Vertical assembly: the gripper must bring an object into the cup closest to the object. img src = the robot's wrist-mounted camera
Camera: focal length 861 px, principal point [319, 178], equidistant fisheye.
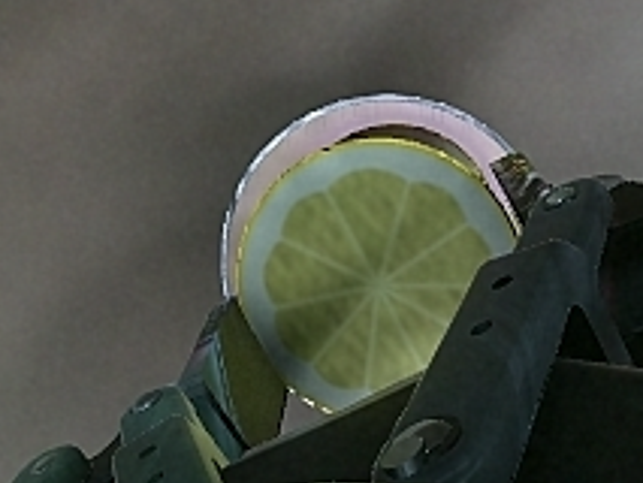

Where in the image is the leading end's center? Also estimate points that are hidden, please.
[380, 282]
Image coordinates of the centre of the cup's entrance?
[387, 266]
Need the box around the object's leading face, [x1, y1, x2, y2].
[240, 137, 524, 417]
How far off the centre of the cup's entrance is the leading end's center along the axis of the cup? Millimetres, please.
Unclear when looking along the axis: about 6 to 26 mm. A look from the side would help.
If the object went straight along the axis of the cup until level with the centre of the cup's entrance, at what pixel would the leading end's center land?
[384, 265]
